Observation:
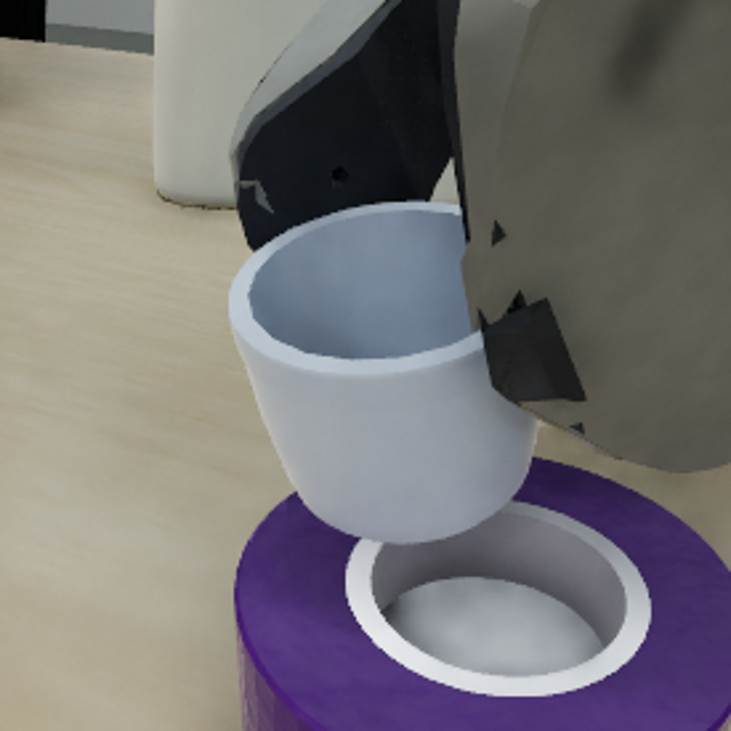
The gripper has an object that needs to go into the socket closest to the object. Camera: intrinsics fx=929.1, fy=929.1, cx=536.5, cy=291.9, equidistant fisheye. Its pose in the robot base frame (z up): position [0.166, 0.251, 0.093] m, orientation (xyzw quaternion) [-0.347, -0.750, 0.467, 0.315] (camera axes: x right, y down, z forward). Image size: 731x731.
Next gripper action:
Swing the object's top 10° to the right and 11° further from the camera, pivoting on its lower end. Move the object 11.0 mm to the right and 1.7 mm nearer to the camera. Then push it straight in.
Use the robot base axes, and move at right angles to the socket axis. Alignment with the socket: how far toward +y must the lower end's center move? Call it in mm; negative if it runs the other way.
+10.1
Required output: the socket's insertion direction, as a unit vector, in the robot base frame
[0.00, 0.00, -1.00]
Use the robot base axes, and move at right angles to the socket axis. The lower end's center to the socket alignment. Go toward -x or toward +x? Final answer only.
-x
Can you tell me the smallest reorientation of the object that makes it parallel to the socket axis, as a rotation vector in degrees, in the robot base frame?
[-2, -15, 0]
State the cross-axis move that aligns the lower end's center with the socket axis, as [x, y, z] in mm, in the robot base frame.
[-4.8, 10.1, 0.0]
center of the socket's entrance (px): x=499, y=585
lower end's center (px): x=412, y=461
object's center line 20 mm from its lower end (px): x=390, y=300
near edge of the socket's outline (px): x=494, y=675
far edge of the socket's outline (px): x=504, y=511
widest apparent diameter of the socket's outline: 258 px
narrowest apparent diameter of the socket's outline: 163 px
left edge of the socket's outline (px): x=371, y=567
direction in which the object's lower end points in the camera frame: [0.02, 0.84, 0.54]
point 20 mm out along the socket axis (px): x=525, y=432
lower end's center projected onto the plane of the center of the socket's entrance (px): x=402, y=562
